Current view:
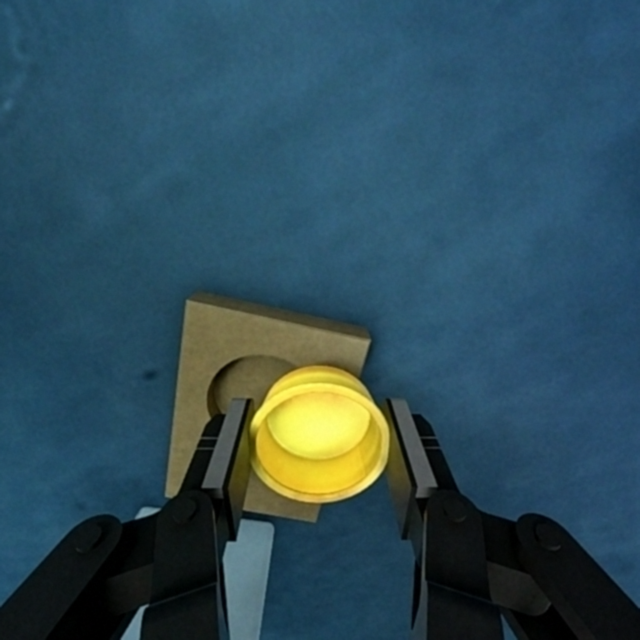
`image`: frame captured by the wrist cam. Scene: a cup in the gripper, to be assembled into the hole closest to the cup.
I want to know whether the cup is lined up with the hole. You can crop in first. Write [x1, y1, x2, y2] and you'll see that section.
[120, 220, 480, 580]
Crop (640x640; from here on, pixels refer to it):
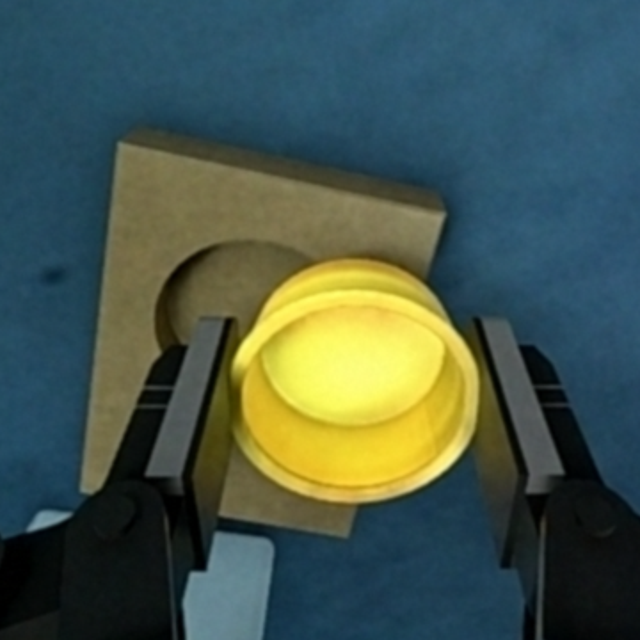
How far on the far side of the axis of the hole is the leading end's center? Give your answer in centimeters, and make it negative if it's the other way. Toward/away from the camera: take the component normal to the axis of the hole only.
-0.79
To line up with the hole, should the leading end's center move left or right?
Left
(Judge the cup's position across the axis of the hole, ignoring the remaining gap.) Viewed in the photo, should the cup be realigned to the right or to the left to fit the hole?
Left
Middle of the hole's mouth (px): (253,329)
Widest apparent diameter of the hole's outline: 200 px
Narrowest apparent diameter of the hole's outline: 170 px
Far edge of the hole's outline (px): (244,409)
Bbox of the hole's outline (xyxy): [154, 238, 353, 410]
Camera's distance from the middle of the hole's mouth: 15.1 cm
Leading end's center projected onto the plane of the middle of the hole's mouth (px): (353,312)
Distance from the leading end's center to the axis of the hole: 2.36 cm
